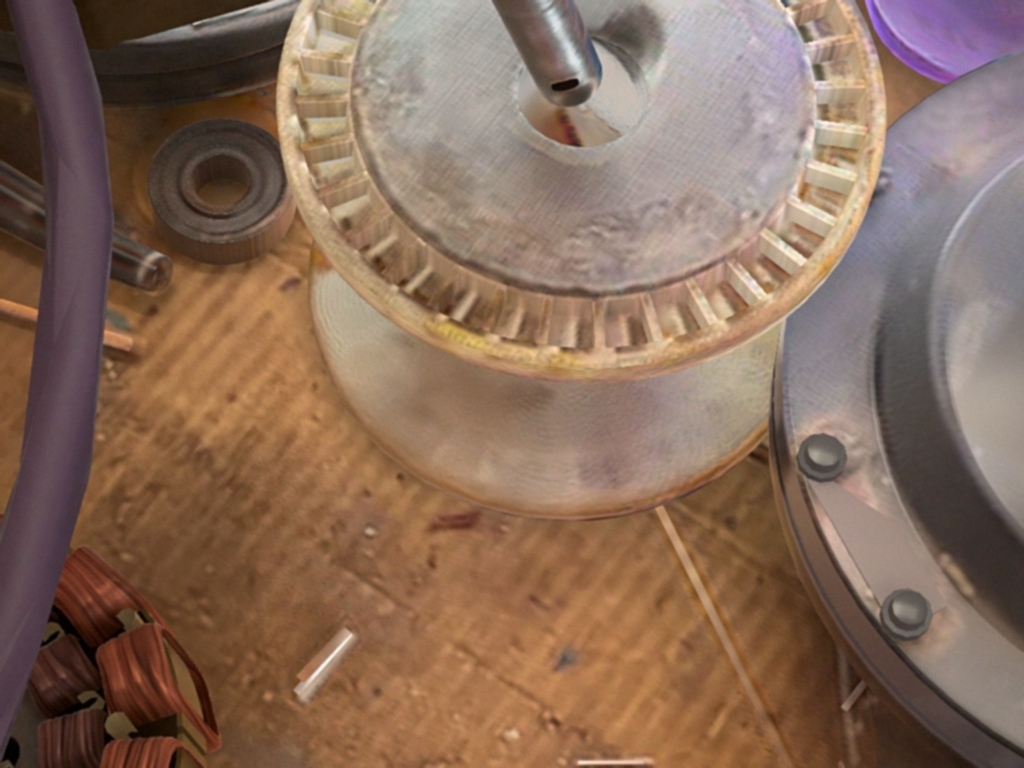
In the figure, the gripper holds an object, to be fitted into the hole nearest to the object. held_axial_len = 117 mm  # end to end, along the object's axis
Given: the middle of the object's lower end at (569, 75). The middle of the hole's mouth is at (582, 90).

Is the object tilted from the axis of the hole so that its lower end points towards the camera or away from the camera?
Away
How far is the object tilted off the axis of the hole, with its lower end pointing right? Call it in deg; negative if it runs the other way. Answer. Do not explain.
+10
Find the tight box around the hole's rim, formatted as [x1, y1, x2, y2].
[517, 36, 647, 146]
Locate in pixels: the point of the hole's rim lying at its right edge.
(648, 96)
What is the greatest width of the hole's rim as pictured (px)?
132
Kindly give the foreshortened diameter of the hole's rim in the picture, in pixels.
110
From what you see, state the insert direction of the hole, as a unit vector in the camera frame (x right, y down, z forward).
[-0.02, 0.43, 0.90]
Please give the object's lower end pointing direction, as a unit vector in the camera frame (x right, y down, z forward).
[0.17, 0.17, 0.97]
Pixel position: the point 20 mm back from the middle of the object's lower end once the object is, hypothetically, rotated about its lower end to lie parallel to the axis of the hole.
(573, 18)
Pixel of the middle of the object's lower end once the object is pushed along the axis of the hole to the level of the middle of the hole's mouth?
(567, 89)
